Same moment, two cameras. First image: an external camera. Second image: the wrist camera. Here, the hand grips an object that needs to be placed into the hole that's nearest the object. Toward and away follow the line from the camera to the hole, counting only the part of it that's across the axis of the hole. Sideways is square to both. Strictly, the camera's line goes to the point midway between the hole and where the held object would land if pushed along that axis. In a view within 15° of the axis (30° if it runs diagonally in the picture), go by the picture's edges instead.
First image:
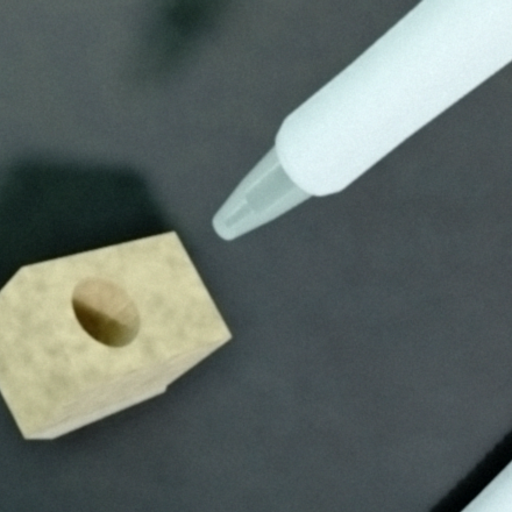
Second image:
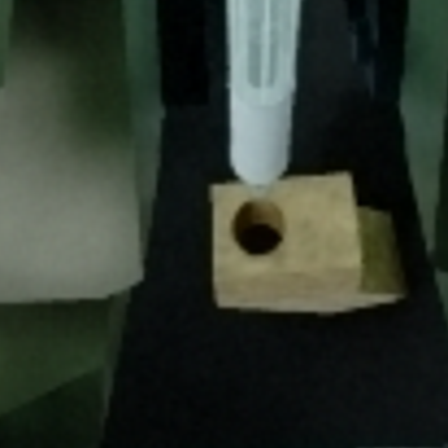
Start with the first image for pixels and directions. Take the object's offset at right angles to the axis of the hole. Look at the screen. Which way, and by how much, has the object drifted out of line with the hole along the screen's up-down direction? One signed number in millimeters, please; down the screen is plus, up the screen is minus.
+2 mm
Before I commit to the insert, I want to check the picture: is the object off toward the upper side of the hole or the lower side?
It's off toward the lower side in the picture.
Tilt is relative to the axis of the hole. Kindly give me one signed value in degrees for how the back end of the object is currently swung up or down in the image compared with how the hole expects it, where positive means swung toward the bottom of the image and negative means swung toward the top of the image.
+2.0°
